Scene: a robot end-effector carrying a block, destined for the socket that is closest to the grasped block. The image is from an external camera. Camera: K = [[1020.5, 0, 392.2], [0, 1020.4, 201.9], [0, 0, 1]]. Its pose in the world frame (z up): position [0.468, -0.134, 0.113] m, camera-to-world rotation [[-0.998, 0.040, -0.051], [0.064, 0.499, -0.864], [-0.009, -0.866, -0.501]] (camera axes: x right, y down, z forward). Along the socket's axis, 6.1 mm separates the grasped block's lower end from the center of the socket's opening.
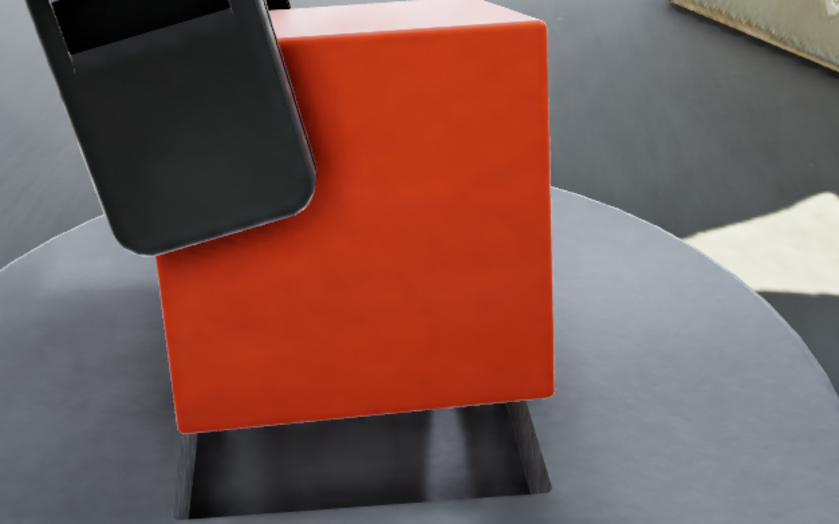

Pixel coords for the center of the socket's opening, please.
(354, 381)
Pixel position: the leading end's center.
(357, 344)
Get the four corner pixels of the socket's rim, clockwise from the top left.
(199, 296), (489, 279), (553, 492), (170, 520)
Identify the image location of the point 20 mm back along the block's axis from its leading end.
(347, 202)
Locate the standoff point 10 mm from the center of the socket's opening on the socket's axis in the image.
(352, 323)
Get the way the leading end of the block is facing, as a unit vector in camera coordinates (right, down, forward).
[0.06, 0.96, 0.26]
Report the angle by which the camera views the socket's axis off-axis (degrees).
50
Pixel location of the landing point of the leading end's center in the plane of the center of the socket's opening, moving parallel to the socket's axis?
(359, 379)
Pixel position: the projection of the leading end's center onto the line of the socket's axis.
(352, 346)
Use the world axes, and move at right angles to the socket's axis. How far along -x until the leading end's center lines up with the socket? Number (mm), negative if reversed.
-0.7
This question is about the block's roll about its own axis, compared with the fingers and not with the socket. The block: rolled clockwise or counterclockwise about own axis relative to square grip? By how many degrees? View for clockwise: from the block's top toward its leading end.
1° counterclockwise
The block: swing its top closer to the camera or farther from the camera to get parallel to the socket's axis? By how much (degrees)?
15° closer
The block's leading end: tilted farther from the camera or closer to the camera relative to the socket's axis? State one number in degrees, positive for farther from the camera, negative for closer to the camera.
-15
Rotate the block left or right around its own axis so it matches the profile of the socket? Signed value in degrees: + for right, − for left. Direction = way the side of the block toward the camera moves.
-1
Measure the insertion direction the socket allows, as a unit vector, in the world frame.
[0.00, 0.00, -1.00]
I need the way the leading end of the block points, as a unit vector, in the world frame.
[-0.04, 0.26, -0.96]
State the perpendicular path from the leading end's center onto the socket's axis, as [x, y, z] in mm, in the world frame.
[0.7, 0.4, 0.0]
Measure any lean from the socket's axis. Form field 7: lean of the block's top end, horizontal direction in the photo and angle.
Left, 2°
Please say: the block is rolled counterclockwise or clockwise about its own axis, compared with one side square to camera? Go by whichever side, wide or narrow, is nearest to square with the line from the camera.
Counterclockwise
